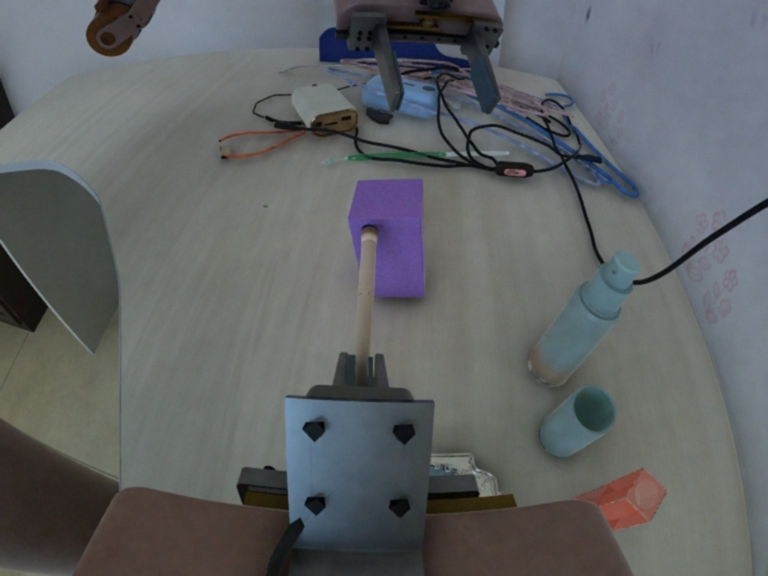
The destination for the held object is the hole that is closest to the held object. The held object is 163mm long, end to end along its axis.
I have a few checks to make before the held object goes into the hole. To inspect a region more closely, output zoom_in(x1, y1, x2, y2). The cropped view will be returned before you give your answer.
zoom_in(330, 180, 430, 280)
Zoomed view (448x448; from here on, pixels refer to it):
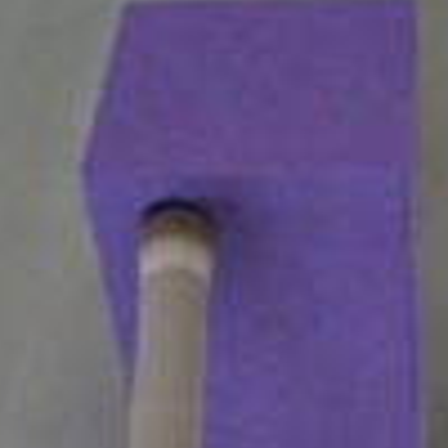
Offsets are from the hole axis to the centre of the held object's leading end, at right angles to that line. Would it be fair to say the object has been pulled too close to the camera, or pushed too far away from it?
pulled
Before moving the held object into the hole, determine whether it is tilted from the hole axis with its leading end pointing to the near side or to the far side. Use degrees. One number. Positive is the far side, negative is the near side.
-2.1
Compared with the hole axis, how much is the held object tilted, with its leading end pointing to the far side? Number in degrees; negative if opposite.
-2.1
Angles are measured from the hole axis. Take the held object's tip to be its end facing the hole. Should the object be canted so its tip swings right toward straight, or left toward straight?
Right
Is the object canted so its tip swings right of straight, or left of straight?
Left
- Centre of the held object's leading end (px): [179, 218]
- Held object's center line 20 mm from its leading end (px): [172, 328]
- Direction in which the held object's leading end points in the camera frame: [0.02, -0.80, 0.60]
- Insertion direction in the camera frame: [0.10, -0.77, 0.63]
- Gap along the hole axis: 0.62 cm
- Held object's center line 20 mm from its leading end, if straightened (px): [159, 322]
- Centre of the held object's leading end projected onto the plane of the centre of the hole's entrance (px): [185, 188]
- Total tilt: 5.3°
